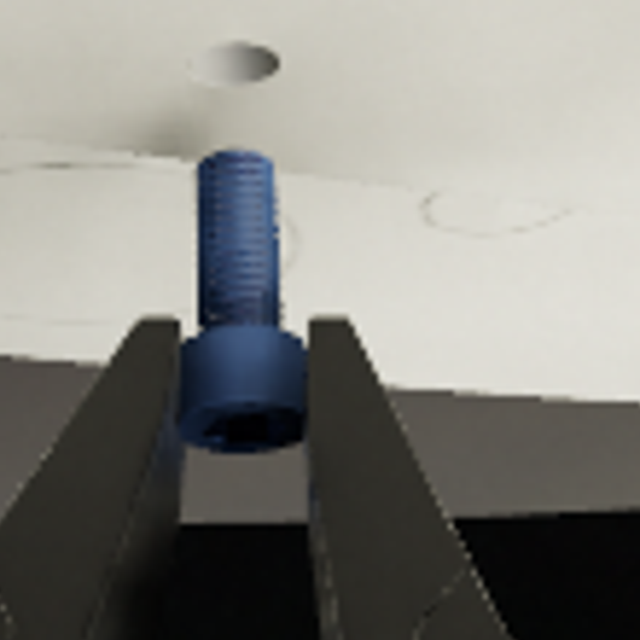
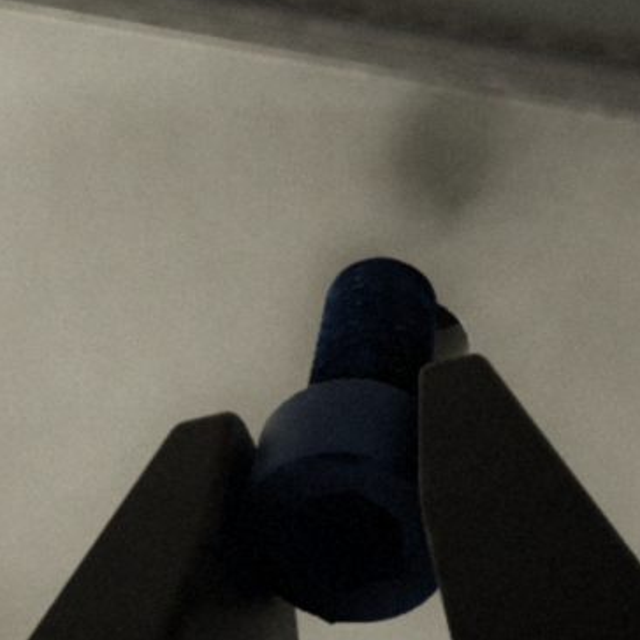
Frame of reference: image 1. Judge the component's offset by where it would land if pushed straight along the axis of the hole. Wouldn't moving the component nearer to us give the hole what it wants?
Yes
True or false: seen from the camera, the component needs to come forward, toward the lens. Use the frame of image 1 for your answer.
True
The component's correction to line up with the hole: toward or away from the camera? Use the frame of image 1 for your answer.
Toward
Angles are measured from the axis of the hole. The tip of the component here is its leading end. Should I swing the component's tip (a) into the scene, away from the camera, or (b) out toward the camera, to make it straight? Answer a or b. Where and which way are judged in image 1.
b
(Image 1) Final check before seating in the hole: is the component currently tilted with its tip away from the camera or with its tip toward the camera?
It is tilted with its tip 7.3° away from the camera.
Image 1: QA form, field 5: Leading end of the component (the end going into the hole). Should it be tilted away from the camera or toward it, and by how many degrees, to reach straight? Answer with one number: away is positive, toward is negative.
-7.3°
